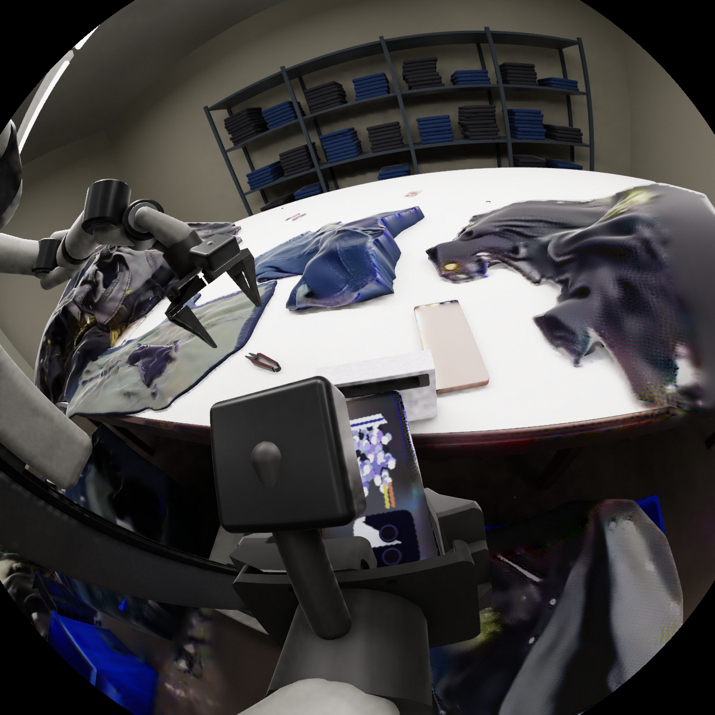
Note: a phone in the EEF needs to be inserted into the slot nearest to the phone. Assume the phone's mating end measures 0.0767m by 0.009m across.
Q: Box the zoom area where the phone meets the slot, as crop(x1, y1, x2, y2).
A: crop(180, 340, 480, 640)
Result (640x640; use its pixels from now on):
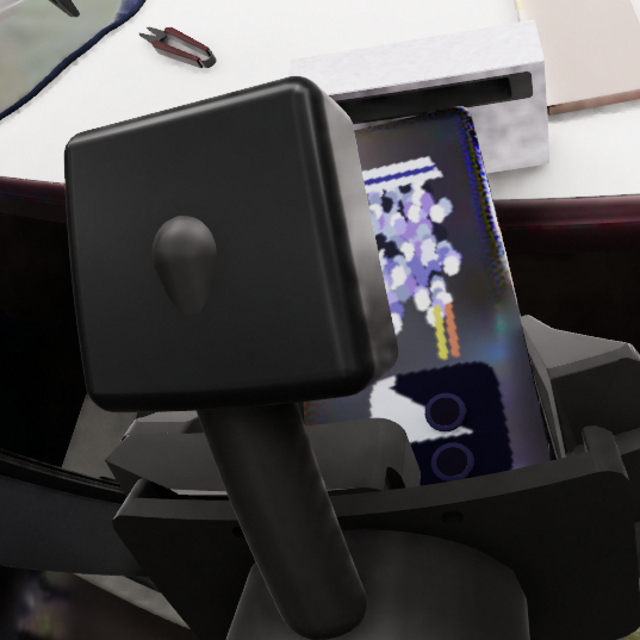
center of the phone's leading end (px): (384, 128)
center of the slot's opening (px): (416, 102)
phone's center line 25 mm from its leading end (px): (390, 174)
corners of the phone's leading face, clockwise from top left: (303, 140), (463, 102), (466, 115), (309, 152)
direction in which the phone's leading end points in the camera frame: [-0.08, -0.65, 0.76]
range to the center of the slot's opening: 26.8 cm
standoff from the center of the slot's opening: 6.3 mm
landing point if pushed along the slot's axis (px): (384, 117)
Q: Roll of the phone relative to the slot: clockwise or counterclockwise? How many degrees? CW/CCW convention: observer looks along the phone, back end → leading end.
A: 0°
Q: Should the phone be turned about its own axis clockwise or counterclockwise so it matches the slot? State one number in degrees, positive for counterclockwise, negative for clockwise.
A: 0
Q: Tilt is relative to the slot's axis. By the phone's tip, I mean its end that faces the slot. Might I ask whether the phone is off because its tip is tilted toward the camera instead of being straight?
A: No
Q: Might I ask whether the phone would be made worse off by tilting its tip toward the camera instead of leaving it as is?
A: No
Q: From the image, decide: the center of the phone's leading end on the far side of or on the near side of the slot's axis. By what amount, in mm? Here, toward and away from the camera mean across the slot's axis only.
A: 10.2 mm to the far side
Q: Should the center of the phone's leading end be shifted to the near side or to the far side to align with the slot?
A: near side
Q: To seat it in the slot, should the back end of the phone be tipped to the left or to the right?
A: left
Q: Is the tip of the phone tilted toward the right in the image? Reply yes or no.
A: no
